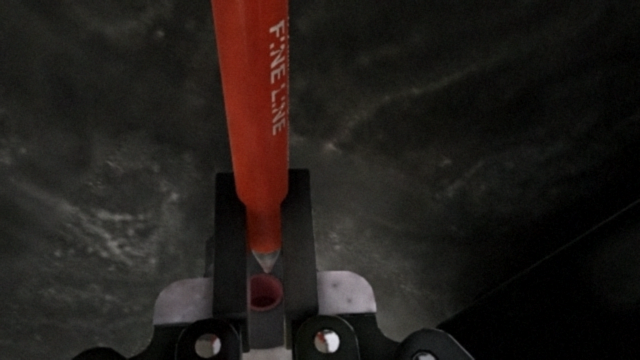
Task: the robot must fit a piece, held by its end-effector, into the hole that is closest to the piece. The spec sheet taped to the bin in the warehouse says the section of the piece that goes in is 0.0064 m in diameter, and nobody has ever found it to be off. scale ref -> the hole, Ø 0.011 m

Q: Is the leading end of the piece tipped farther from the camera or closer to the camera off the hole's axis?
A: farther
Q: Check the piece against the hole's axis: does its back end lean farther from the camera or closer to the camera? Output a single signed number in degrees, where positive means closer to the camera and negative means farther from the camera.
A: 8
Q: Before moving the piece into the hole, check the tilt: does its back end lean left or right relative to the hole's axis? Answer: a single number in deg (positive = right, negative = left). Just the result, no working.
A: -1
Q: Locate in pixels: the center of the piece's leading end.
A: (267, 271)
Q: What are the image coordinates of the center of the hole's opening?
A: (261, 291)
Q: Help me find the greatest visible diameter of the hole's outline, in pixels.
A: 36
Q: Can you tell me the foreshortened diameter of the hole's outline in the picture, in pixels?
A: 31
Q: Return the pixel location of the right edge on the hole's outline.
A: (279, 290)
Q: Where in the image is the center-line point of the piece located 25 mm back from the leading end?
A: (264, 228)
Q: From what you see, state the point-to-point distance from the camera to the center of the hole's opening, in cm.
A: 18.3 cm
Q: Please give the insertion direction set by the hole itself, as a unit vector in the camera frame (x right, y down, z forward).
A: [-0.04, 0.68, 0.73]
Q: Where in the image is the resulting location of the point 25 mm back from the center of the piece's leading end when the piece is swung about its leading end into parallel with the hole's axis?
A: (265, 216)
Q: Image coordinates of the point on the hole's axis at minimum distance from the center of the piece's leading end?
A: (260, 271)
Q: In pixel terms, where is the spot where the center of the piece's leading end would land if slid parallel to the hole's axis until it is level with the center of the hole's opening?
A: (268, 291)
